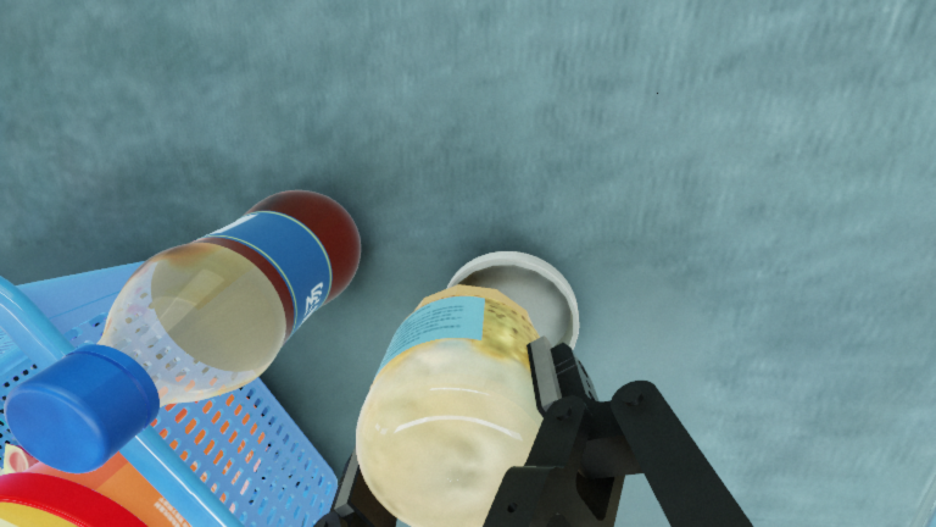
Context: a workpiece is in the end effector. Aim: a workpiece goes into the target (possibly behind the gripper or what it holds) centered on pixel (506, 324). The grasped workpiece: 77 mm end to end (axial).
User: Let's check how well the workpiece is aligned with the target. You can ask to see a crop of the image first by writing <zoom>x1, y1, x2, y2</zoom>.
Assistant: <zoom>250, 137, 640, 527</zoom>
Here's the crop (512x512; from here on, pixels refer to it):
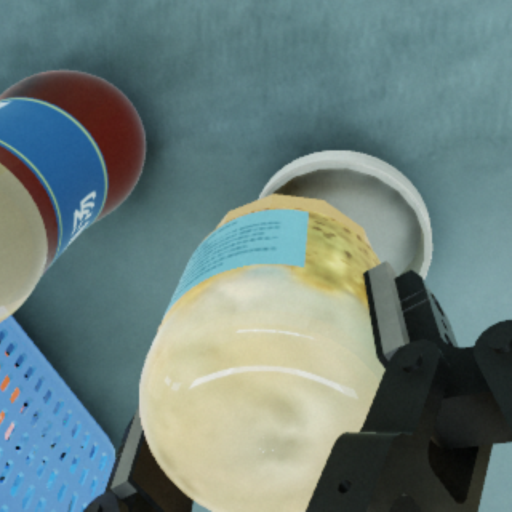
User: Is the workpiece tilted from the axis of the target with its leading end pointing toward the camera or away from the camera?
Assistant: Away
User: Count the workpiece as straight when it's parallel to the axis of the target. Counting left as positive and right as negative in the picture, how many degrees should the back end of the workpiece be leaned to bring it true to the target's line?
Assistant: 5°
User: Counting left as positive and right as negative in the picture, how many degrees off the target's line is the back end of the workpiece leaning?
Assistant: -5°
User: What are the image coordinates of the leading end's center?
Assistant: (288, 279)
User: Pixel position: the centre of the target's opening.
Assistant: (337, 246)
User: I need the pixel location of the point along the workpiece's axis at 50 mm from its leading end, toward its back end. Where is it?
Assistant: (277, 370)
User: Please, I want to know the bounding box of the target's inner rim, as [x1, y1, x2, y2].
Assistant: [254, 168, 424, 318]
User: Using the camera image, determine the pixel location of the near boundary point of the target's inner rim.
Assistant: (356, 170)
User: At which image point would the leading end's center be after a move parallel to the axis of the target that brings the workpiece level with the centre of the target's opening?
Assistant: (299, 241)
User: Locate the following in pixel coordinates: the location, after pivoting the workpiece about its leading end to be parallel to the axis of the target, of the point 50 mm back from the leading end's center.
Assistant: (260, 378)
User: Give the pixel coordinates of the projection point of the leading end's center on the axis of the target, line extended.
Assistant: (331, 285)
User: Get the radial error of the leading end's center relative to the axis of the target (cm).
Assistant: 1.46 cm
